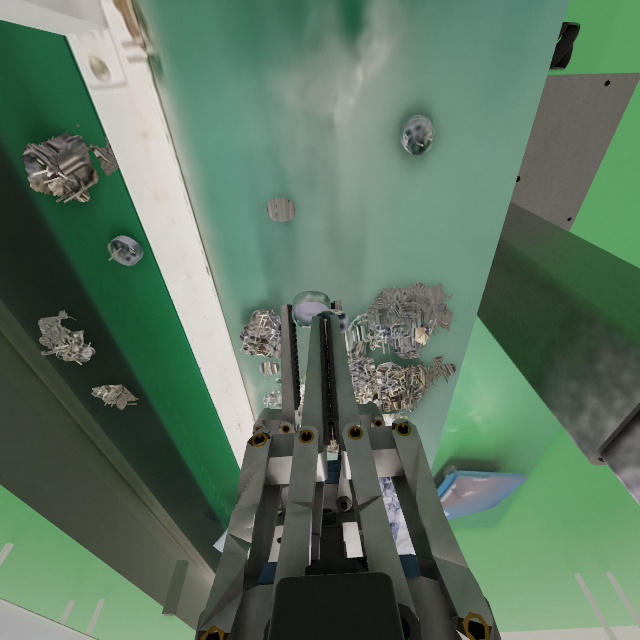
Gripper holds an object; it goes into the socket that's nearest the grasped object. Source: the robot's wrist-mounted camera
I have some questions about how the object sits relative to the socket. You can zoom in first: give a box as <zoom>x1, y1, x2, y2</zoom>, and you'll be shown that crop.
<zoom>260, 240, 400, 380</zoom>
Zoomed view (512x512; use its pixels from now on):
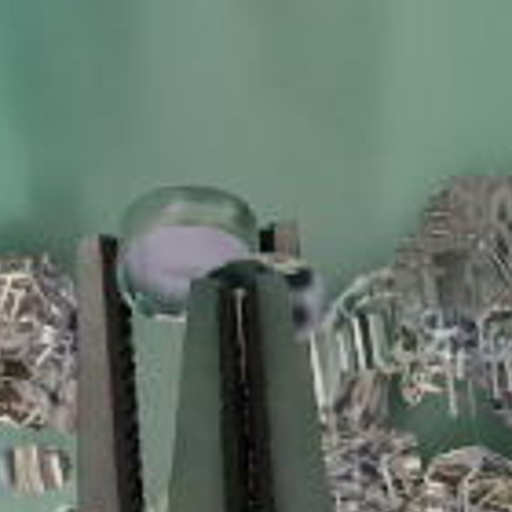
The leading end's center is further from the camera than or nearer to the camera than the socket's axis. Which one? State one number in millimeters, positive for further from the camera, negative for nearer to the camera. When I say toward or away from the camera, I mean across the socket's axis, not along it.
2.0
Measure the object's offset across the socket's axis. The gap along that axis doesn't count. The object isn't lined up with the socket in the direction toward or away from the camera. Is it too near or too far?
Too far
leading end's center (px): (261, 300)
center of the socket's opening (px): (188, 273)
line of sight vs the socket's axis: 35°
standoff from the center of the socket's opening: 6.9 mm
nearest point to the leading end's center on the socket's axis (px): (188, 295)
